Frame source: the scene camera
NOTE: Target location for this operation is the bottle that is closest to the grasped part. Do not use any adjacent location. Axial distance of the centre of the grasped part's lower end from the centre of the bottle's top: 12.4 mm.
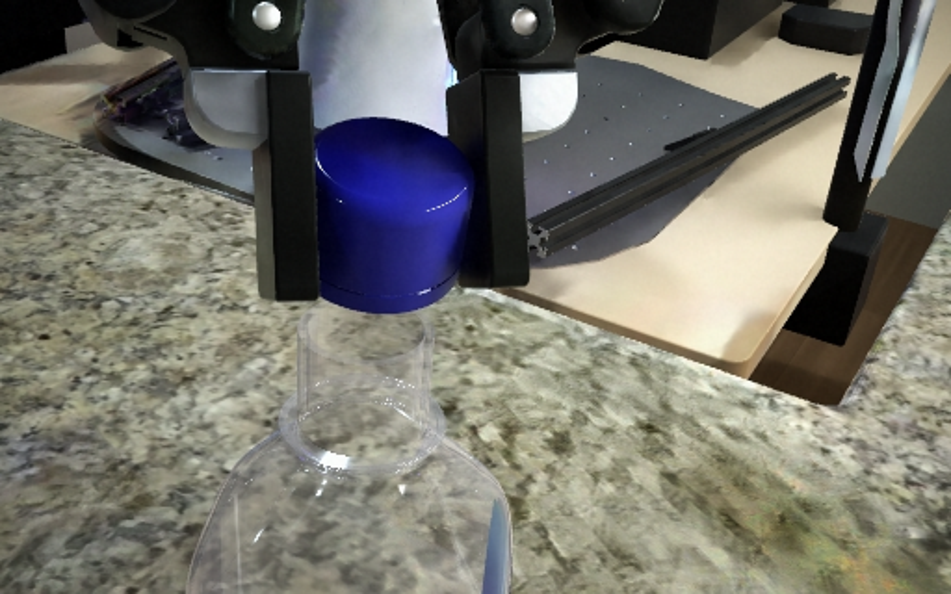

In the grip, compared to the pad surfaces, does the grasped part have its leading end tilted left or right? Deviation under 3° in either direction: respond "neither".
neither

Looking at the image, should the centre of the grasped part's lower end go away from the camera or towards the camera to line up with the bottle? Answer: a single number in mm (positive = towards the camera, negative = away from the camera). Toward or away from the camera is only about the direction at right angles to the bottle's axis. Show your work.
Leading end at (375, 258), bottle at (366, 328)
Gap along the axis ≈ 12.4 mm
Pushed straight on, it lands at (372, 316)
Its miss has a component of 12.6 px away from the camera
Scale that way ≈ 2.73 px/mm
Offset = 12.6 / 2.73 = 4.6 mm
Answer: 4.6

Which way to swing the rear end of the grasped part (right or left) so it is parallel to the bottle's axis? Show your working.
Leading end at (375, 258)
20 mm back along its center line: (387, 168)
If it were straight, that would be at (380, 156)
The difference has a component of 7.8 px right
At about 5.8 px/mm, that's 7.8 / 5.8 = 1.3 mm
Its rear end leans asin(1.3 / 20) = 4° that way, so its leading end points left
Answer: Left

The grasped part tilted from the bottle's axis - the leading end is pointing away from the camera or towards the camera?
Away

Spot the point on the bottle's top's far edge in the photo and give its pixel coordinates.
(368, 294)

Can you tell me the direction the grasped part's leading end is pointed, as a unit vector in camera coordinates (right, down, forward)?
[-0.16, 0.75, 0.64]

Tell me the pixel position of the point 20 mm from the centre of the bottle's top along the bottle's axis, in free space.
(370, 231)

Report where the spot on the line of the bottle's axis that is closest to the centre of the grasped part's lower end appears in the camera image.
(369, 269)
